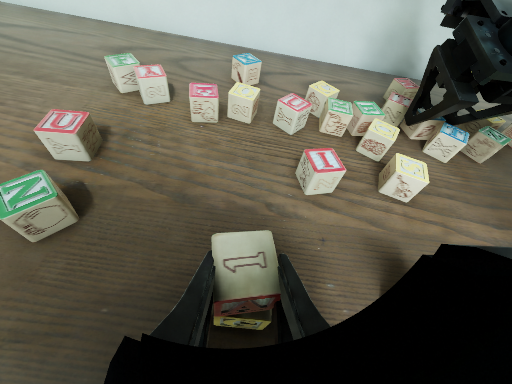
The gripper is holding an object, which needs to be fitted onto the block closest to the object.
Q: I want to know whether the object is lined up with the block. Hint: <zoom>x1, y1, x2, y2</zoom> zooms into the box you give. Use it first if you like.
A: <zoom>170, 220, 310, 360</zoom>
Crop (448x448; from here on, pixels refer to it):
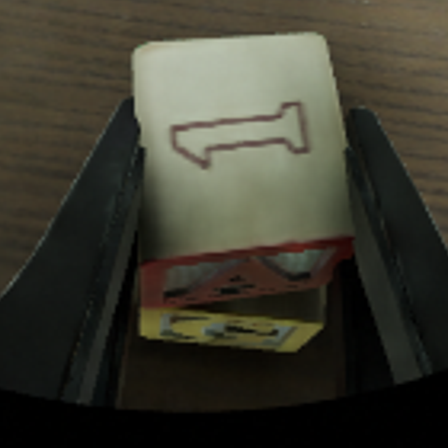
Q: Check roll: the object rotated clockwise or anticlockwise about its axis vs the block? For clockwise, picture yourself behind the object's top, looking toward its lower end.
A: anticlockwise
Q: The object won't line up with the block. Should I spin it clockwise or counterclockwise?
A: Spin it 12° clockwise.
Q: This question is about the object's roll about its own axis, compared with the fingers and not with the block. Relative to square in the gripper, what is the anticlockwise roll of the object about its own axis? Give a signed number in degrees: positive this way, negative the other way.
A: +9
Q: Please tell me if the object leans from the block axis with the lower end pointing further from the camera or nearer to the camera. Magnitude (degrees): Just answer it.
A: nearer, 1°
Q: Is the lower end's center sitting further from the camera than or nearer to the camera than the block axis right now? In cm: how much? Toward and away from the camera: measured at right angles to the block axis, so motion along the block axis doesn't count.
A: further, 0.07 cm
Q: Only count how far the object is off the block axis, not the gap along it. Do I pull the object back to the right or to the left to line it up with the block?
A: right
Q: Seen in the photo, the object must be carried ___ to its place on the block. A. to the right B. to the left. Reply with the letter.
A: A
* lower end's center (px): [225, 201]
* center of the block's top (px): [242, 215]
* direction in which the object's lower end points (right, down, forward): [-0.15, 0.62, 0.77]
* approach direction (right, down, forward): [-0.14, 0.62, 0.77]
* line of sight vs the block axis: 17°
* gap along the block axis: 0.20 cm
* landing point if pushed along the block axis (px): [224, 204]
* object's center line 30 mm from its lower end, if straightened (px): [244, 134]
